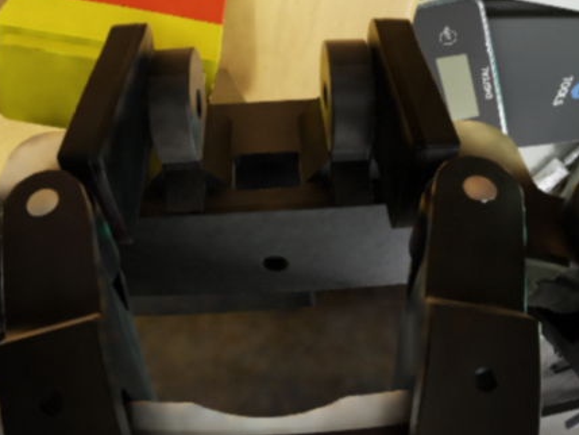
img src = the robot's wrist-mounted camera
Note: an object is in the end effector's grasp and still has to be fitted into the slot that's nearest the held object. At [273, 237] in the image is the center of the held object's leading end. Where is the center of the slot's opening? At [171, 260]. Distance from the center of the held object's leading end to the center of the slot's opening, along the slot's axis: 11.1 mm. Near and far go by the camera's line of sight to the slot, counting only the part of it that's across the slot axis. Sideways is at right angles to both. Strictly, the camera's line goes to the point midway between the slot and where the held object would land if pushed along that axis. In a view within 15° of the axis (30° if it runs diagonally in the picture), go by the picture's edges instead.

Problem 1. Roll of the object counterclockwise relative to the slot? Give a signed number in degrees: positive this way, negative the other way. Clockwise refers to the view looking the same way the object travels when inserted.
0
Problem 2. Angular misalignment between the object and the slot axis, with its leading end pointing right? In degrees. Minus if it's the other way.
-1
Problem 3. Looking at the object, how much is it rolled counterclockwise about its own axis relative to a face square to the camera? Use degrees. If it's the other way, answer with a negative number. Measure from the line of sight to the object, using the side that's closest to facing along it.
-2
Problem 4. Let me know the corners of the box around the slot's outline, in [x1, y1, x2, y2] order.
[36, 201, 316, 319]
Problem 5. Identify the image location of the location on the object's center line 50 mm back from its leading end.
[260, 77]
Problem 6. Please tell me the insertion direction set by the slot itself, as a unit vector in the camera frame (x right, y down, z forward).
[-0.05, 0.70, 0.71]
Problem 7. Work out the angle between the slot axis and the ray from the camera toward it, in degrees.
37 degrees
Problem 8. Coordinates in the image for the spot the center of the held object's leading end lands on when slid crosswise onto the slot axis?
[162, 236]
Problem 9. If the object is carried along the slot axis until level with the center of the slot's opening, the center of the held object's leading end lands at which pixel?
[277, 261]
